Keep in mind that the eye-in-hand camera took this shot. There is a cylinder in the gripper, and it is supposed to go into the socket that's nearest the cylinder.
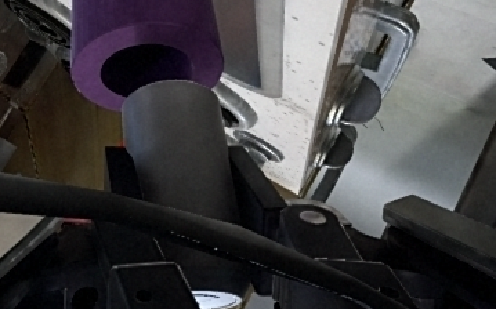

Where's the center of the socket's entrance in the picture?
(146, 73)

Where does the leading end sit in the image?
(169, 101)

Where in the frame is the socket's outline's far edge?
(149, 99)

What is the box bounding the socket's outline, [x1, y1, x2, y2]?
[100, 43, 193, 99]

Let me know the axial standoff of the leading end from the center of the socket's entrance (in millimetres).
13 mm

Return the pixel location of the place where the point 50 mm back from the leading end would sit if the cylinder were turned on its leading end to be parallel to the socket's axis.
(189, 278)

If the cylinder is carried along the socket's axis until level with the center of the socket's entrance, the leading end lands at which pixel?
(164, 64)

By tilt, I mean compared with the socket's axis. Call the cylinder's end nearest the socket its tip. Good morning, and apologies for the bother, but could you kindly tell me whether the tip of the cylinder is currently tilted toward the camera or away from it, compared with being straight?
Toward

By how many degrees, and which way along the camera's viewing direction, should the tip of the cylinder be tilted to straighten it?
4° away from the camera

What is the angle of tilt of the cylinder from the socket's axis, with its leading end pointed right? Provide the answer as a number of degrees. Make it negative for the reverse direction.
0

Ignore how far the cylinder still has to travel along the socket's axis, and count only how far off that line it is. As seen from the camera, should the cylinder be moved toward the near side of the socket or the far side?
far

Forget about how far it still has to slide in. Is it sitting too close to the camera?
Yes

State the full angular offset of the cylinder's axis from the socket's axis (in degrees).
4°
